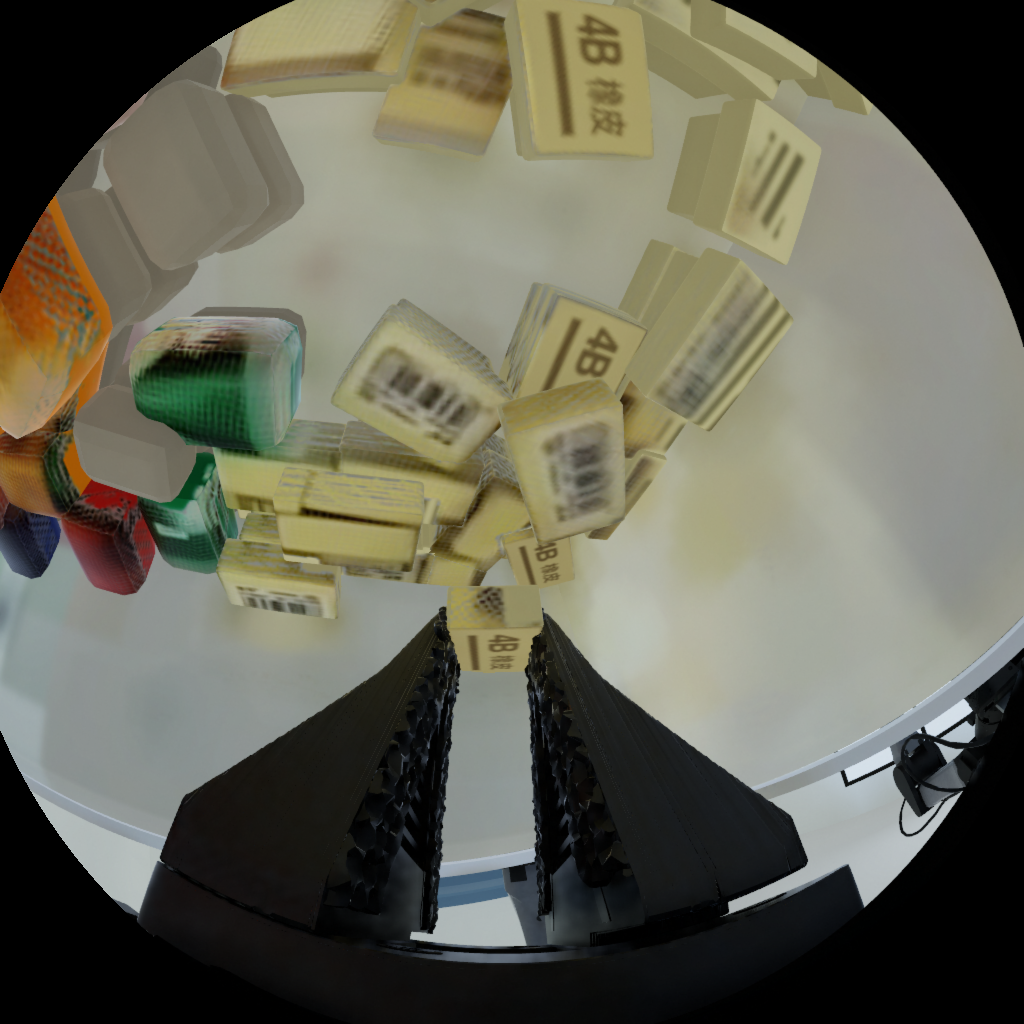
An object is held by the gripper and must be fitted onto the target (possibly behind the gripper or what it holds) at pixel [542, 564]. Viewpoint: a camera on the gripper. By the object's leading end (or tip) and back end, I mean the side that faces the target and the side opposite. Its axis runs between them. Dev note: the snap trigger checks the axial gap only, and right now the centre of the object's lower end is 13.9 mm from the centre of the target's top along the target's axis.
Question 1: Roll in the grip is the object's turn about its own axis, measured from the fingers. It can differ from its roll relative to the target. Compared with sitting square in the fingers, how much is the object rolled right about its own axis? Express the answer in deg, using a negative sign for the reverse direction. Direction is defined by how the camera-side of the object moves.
0.3
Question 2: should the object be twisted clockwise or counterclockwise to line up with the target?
counterclockwise
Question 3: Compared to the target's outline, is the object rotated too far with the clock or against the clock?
with
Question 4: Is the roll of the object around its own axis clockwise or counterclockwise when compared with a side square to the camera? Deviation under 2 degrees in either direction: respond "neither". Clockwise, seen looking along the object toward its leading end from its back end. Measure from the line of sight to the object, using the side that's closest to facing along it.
neither
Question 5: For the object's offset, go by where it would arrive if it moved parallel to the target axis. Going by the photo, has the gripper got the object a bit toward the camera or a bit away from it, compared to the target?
A bit toward the camera, 2 mm.
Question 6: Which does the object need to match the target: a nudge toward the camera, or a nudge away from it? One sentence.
It needs a nudge away from the camera.
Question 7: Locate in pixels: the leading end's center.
(492, 615)
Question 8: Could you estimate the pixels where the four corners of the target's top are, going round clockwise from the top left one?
(501, 544), (569, 525), (576, 580), (520, 595)
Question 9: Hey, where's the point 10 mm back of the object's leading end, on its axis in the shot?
(494, 650)
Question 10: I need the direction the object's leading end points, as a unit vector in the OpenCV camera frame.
[-0.06, -0.75, 0.66]
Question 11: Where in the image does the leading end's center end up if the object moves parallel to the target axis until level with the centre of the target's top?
(485, 572)
